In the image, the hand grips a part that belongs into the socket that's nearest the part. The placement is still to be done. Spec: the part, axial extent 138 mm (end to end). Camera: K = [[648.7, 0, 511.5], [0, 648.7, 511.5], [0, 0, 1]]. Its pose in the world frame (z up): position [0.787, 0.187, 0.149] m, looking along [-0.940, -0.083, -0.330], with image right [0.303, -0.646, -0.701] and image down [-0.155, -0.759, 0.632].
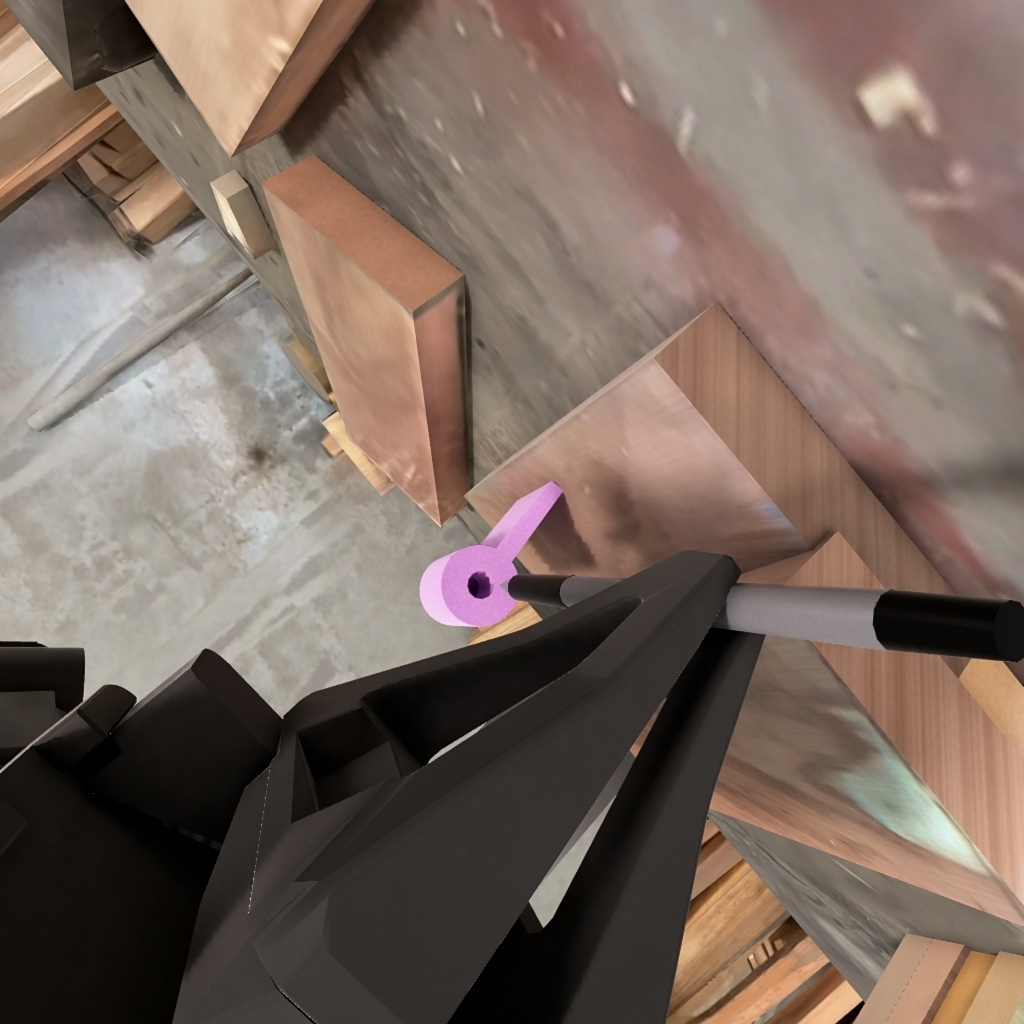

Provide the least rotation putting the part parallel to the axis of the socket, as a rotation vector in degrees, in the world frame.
[0, -1, 7]
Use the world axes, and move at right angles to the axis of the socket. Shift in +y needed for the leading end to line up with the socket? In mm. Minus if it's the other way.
2
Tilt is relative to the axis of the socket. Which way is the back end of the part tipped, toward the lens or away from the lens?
Away from the lens
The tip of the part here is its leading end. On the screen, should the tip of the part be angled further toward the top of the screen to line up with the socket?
No
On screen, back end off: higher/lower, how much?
Lower, 6°
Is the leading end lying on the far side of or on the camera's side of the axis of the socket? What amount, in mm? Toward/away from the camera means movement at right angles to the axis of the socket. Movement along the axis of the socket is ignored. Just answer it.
far side, 1 mm
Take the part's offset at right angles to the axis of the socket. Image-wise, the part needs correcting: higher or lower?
Higher
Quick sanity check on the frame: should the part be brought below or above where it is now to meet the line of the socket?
Above
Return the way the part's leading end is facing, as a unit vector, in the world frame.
[-0.99, 0.12, 0.02]
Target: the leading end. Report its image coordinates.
(501, 585)
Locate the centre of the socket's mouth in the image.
(480, 585)
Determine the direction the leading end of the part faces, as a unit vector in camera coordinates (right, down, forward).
[-0.39, 0.07, 0.92]
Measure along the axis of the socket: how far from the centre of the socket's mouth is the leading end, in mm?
19 mm
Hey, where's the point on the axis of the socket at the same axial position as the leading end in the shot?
(497, 581)
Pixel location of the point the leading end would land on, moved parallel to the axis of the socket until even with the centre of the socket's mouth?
(484, 588)
